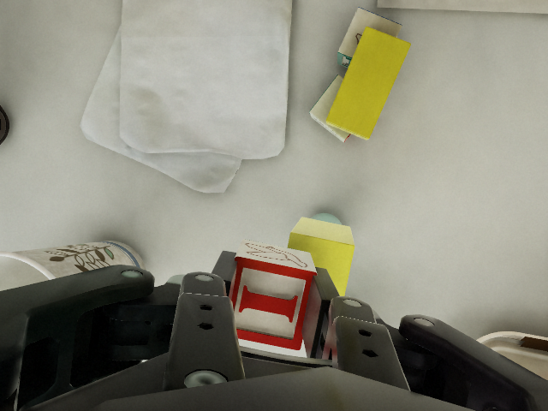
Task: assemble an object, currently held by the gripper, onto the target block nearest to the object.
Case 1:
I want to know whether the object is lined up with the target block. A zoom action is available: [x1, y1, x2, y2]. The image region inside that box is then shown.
[140, 111, 440, 411]
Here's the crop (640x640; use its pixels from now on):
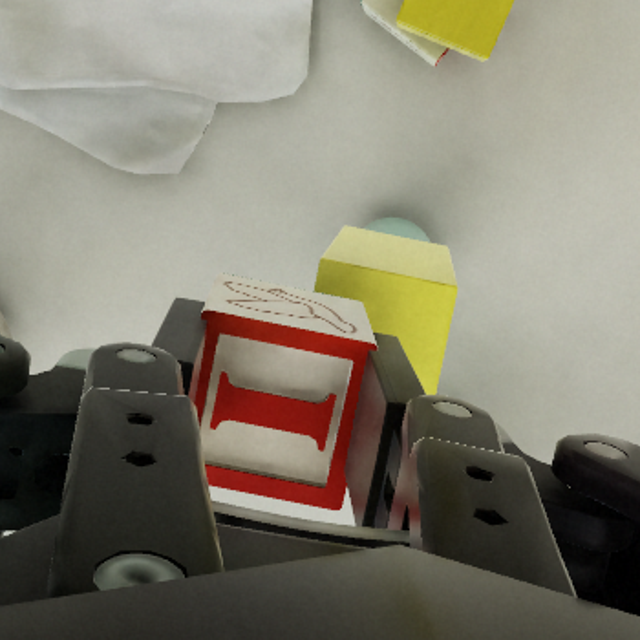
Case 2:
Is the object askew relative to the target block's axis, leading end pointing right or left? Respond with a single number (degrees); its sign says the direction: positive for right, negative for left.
-8
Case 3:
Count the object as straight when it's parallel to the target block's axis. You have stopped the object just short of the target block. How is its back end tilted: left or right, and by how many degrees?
Right, 8°
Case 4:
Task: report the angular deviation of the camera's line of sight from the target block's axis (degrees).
14
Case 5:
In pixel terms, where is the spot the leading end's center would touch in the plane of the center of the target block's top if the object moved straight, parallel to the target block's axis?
(283, 343)
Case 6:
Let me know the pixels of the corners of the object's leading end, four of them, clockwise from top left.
(216, 271), (364, 301), (333, 442), (188, 413)
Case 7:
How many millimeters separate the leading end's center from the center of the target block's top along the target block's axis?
Hard to tell when looking along the axis: probably 8 to 28 mm. A look from the side would help.
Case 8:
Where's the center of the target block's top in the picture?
(375, 339)
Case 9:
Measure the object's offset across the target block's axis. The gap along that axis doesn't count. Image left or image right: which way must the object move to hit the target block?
Image right
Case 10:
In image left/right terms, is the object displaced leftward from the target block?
Yes
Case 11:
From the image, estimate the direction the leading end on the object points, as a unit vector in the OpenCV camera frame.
[0.01, -0.13, 0.99]
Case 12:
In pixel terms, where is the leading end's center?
(275, 358)
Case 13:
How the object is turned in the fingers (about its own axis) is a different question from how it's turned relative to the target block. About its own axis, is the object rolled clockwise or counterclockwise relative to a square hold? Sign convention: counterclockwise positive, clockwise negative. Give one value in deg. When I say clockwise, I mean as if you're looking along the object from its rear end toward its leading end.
-1
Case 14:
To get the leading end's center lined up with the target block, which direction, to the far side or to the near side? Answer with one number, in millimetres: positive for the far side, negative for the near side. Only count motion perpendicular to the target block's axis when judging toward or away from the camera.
-7.9
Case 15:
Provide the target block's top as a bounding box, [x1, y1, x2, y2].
[293, 257, 459, 422]
